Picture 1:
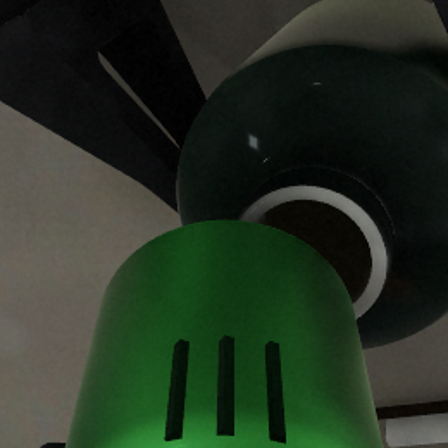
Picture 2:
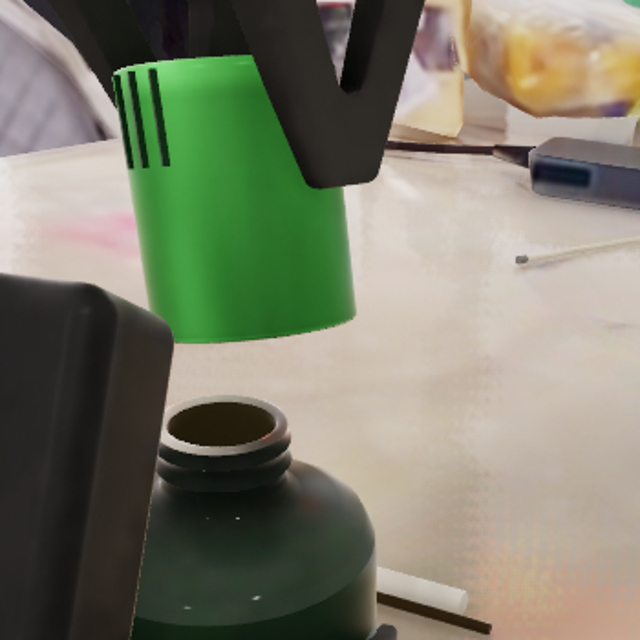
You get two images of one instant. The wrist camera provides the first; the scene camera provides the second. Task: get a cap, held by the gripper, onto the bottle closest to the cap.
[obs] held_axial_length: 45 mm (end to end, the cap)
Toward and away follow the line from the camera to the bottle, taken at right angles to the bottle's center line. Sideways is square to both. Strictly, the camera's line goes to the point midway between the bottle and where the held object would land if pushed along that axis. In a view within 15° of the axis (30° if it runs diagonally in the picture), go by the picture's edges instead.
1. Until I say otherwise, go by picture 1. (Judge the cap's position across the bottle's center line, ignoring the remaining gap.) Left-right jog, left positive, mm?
-6.2 mm
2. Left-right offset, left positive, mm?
6.2 mm
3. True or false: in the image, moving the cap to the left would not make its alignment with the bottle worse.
False
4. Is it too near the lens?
No
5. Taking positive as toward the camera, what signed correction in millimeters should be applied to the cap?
+5.4 mm
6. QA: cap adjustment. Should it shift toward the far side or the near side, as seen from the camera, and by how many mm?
Near side, 5.4 mm
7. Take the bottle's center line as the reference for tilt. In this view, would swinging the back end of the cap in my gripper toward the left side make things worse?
No
